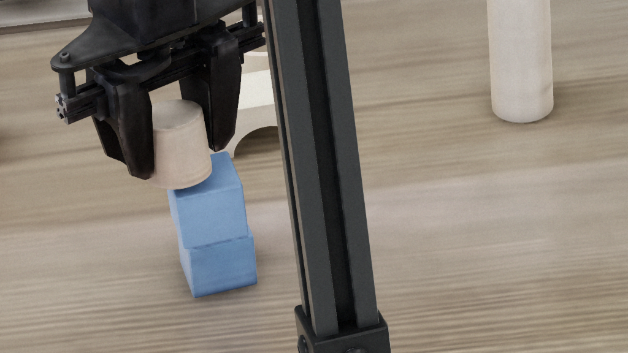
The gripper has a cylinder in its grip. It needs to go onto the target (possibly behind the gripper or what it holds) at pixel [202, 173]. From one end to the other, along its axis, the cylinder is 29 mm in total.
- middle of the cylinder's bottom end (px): (179, 174)
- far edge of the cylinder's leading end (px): (178, 159)
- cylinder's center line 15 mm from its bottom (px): (174, 143)
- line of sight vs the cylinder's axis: 63°
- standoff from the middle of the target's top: 4.6 mm
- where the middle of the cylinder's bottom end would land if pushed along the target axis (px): (180, 183)
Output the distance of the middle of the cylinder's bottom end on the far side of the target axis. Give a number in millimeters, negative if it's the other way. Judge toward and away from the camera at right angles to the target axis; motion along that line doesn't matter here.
-5.5
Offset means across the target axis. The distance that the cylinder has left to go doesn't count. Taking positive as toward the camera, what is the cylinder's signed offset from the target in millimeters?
+5.5 mm
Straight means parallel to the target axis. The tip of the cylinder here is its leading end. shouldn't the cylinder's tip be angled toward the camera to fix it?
no
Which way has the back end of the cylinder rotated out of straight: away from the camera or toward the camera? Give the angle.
Away from the camera, 8°
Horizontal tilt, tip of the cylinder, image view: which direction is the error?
Right
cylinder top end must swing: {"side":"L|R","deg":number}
{"side":"R","deg":3}
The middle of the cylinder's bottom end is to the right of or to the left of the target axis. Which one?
left
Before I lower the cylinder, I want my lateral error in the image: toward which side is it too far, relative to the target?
The left.
